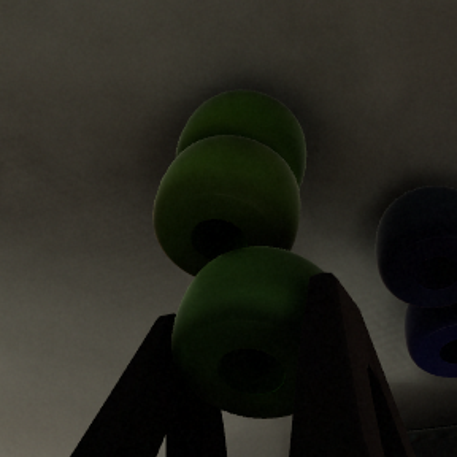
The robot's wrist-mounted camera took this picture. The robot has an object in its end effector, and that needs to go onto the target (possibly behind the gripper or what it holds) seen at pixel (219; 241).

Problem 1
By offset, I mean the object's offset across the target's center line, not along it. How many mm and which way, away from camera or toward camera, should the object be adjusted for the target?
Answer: 3.6 mm toward the camera.
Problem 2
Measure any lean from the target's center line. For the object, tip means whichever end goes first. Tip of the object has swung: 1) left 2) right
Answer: 2
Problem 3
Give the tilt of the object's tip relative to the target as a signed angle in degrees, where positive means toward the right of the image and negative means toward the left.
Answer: +2°
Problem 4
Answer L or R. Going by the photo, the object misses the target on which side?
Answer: R
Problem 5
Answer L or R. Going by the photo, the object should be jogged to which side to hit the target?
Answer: L
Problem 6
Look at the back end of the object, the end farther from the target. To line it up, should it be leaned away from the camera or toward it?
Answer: Away
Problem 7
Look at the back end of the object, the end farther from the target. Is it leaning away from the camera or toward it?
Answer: Toward it
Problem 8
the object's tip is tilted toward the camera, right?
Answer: no
